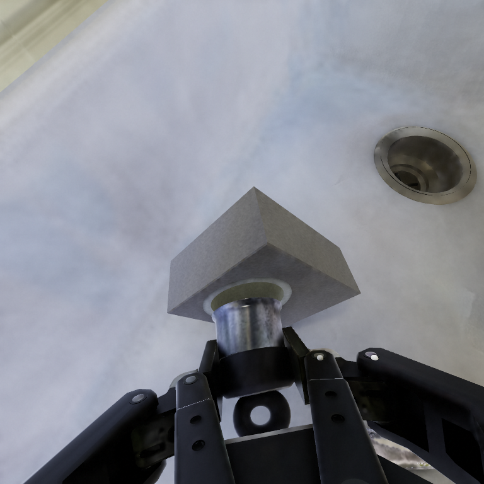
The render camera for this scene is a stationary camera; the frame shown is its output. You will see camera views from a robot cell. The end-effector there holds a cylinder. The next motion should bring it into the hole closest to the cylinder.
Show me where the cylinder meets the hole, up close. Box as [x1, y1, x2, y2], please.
[140, 250, 370, 480]
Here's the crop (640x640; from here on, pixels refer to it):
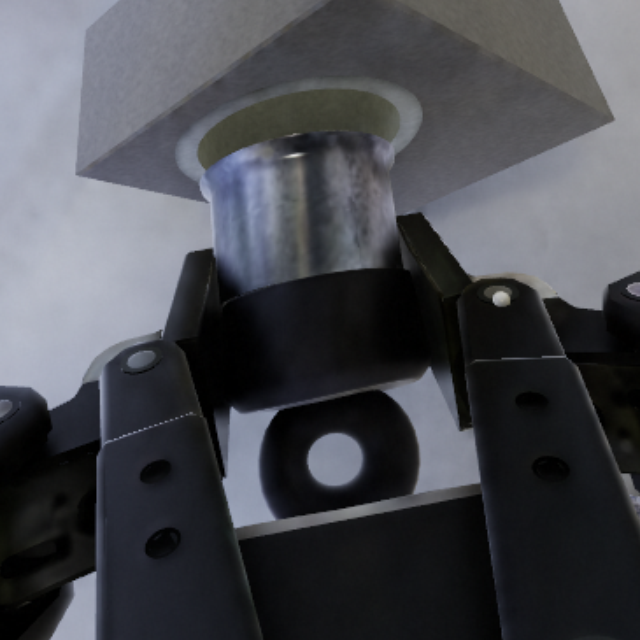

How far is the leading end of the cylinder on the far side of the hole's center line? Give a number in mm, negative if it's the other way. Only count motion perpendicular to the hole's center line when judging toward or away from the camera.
+6.6

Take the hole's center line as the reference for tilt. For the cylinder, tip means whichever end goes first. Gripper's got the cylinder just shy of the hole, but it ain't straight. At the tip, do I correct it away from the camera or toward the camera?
Away

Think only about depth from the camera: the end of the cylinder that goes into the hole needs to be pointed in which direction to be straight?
Away from the camera

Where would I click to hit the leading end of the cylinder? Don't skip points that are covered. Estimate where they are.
(297,171)

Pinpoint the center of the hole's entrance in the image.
(299,142)

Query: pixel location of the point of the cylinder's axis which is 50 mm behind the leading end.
(337,456)

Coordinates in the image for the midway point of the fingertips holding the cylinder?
(311,277)

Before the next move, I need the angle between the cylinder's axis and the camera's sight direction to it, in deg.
71°

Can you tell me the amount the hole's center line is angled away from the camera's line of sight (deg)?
65°

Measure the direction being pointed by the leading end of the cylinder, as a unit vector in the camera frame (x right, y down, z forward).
[-0.12, -0.81, 0.58]

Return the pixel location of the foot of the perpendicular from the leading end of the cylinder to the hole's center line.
(301,157)
